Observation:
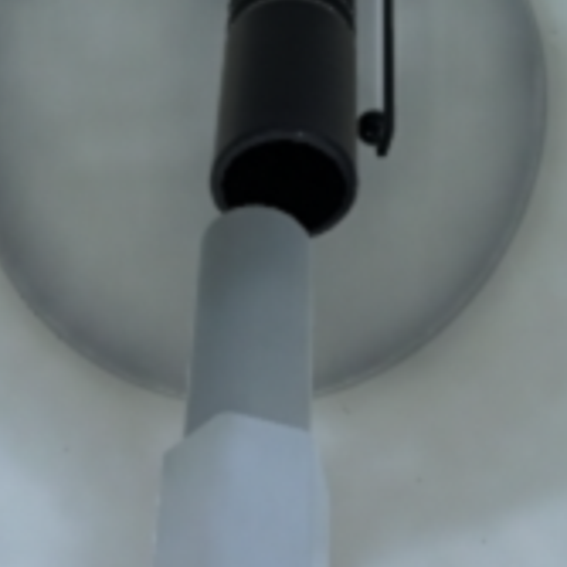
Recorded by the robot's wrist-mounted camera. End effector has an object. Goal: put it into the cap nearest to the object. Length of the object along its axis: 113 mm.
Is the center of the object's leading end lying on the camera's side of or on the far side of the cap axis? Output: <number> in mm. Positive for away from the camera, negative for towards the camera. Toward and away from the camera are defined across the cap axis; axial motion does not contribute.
-3.3
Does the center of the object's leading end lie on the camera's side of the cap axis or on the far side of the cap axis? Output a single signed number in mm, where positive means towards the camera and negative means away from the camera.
3.3
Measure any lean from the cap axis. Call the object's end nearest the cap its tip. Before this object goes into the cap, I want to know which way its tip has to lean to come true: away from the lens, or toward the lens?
Toward the lens
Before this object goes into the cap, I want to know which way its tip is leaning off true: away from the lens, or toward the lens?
Away from the lens
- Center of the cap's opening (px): (283, 188)
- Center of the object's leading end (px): (255, 254)
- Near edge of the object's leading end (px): (258, 205)
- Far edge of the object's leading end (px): (253, 300)
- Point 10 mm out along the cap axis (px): (279, 270)
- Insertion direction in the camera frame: [0.06, -0.74, 0.67]
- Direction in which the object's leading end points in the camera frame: [0.05, -0.63, 0.77]
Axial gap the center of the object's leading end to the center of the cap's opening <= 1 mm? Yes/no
No
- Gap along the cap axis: 11.8 mm
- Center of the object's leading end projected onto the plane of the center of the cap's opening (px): (261, 156)
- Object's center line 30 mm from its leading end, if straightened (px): (238, 552)
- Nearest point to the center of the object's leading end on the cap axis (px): (279, 285)
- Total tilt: 8 degrees
